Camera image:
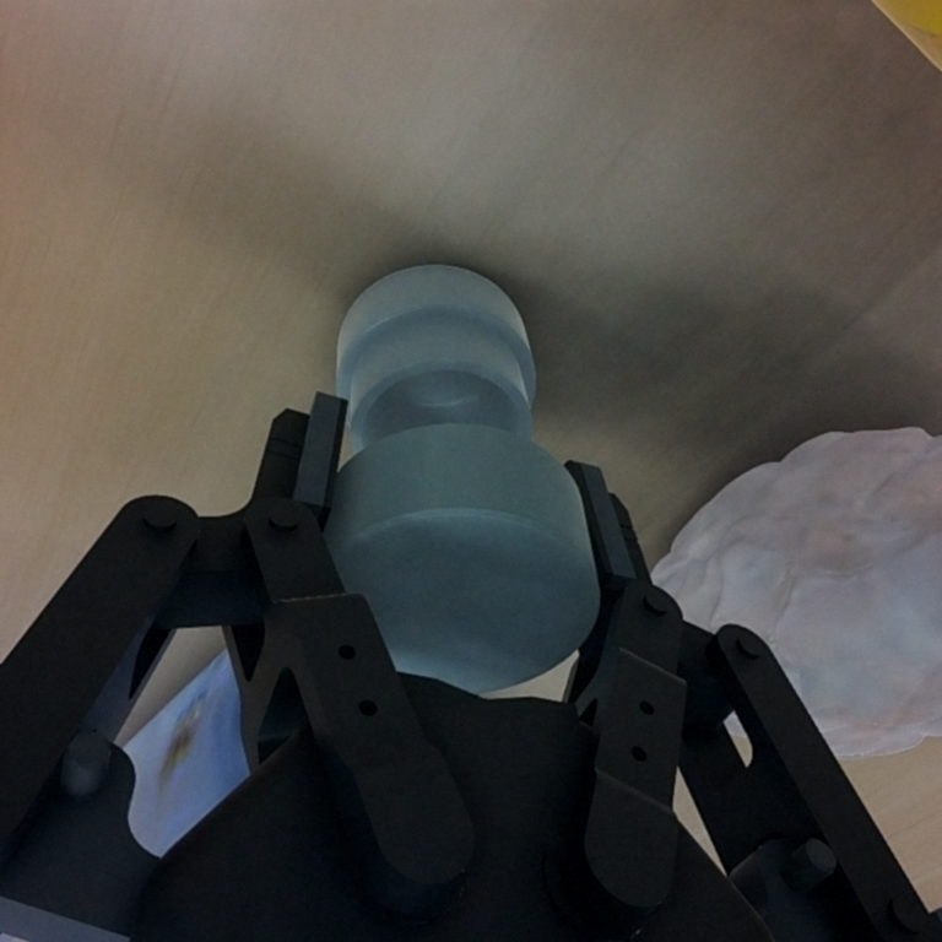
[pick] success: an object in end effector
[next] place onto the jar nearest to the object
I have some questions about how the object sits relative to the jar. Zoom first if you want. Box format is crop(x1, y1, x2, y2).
crop(210, 180, 730, 700)
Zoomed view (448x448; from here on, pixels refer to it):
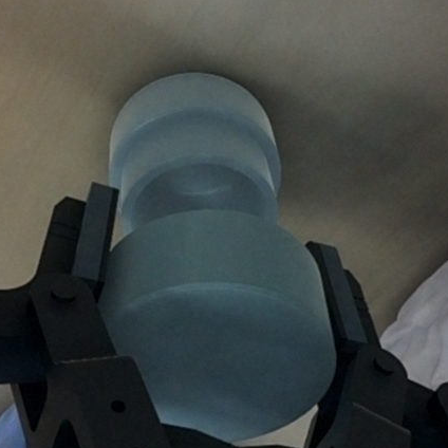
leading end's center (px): [209, 297]
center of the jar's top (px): [200, 220]
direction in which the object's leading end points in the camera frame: [-0.04, -0.66, 0.75]
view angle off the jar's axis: 39 degrees
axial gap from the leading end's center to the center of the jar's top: 35.8 mm
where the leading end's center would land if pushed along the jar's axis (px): [198, 205]
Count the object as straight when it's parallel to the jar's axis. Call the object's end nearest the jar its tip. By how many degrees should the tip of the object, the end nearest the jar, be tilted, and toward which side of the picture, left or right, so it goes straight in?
3° to the left
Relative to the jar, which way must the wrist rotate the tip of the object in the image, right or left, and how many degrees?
Left, 3 degrees
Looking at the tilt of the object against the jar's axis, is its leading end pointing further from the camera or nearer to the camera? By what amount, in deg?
0 degrees
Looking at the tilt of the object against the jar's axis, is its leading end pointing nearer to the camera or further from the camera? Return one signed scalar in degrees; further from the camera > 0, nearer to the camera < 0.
0
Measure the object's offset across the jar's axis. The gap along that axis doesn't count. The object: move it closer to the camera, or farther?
Farther
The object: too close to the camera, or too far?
Too close
